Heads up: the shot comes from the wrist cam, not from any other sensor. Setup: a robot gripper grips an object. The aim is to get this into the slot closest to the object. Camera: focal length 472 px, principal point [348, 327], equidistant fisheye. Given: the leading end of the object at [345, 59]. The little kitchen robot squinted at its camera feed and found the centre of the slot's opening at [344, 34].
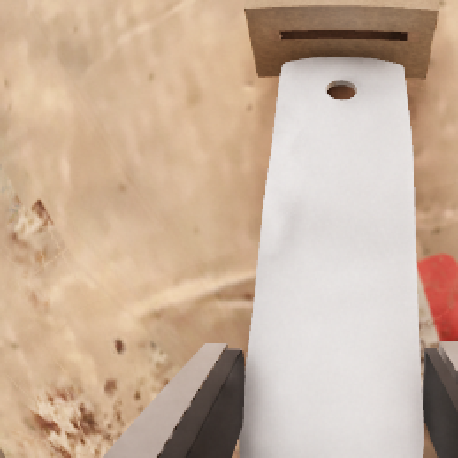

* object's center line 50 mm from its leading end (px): [338, 199]
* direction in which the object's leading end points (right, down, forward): [0.02, -0.93, 0.37]
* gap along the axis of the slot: 3 mm
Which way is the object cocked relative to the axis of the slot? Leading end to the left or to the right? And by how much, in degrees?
right, 1°
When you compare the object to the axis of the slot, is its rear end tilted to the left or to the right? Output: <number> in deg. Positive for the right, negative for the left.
-1
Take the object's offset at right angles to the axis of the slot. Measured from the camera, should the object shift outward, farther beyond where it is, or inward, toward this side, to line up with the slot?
Inward
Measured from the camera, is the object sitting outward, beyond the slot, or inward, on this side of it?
Outward
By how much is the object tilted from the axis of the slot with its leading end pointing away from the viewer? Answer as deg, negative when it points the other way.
6
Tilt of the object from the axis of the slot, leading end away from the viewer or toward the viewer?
away
